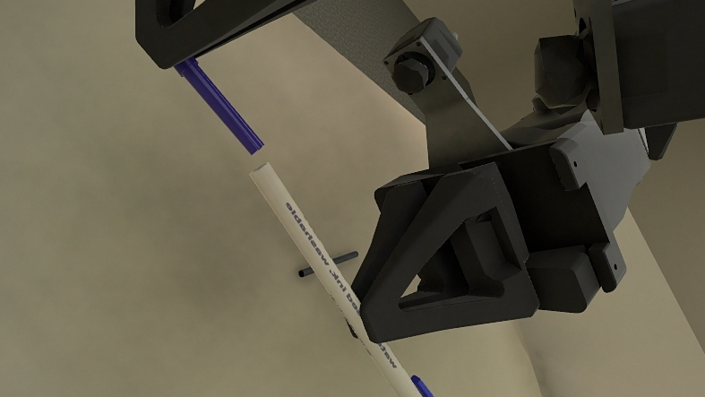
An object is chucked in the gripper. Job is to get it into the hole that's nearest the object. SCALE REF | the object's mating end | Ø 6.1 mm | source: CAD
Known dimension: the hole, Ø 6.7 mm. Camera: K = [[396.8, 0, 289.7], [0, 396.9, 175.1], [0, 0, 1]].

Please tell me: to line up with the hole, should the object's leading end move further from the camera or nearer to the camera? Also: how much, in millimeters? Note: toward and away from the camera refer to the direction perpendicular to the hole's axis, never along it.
Unclear from this view: somewhere between 5.0 mm nearer and 10.0 mm further. I'd look again from closer, or from another side.

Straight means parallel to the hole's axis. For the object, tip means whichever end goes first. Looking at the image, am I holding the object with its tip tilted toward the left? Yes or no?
No

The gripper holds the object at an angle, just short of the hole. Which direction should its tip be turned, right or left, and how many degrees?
Left, 7 degrees
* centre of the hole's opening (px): (258, 168)
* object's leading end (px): (258, 150)
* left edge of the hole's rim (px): (250, 173)
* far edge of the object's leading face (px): (258, 150)
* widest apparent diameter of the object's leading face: 17 px
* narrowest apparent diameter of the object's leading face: 1 px
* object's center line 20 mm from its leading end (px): (220, 106)
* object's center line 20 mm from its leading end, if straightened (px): (226, 101)
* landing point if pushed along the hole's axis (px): (267, 163)
